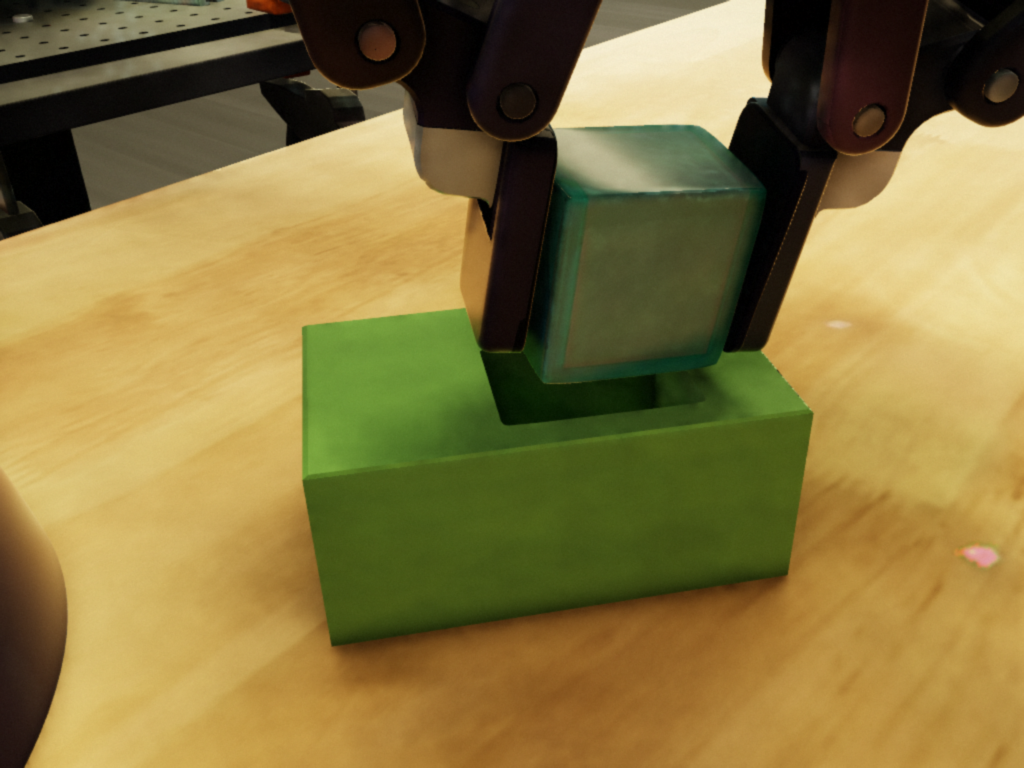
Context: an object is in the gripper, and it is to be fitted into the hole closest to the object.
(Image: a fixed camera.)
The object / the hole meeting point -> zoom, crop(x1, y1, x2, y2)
crop(410, 80, 820, 490)
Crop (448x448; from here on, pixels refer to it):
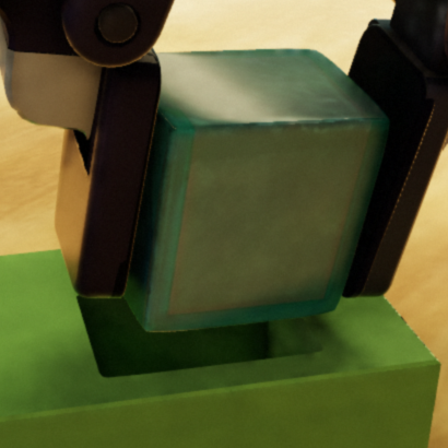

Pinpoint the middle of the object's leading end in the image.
(211, 279)

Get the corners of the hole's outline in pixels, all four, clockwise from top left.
(74, 295), (271, 272), (325, 351), (101, 380)

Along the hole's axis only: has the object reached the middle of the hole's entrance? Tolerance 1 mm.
no

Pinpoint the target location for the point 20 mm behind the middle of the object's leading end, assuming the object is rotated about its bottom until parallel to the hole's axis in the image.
(214, 162)

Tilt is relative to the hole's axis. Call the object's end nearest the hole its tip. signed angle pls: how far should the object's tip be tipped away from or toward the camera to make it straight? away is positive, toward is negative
-7°

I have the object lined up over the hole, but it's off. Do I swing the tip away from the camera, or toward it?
Toward the camera.

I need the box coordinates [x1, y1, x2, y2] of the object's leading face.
[90, 227, 337, 340]

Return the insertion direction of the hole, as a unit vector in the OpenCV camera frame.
[0.03, 0.85, 0.52]

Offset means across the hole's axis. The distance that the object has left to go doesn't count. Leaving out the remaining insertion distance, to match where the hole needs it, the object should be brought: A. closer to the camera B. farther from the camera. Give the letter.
A

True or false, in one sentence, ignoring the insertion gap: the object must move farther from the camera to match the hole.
False, it must not move farther from the camera.

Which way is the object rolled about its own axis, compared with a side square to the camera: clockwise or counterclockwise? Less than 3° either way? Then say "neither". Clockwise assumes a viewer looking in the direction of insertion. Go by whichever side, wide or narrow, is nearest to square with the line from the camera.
counterclockwise

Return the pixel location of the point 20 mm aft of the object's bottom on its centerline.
(235, 171)

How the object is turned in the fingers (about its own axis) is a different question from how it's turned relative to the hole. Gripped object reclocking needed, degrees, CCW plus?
-9°

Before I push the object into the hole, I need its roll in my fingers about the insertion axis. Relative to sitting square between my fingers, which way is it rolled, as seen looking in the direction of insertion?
Counterclockwise

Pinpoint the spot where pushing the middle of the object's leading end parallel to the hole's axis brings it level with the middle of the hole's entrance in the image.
(210, 315)

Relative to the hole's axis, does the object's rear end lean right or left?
right

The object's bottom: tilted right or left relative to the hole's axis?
left

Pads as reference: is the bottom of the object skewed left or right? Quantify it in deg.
1° right

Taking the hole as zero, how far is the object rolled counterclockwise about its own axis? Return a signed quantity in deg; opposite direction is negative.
9

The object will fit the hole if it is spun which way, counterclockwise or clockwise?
clockwise

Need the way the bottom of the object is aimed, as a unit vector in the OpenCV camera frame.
[-0.12, 0.78, 0.62]

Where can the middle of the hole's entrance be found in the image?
(193, 321)
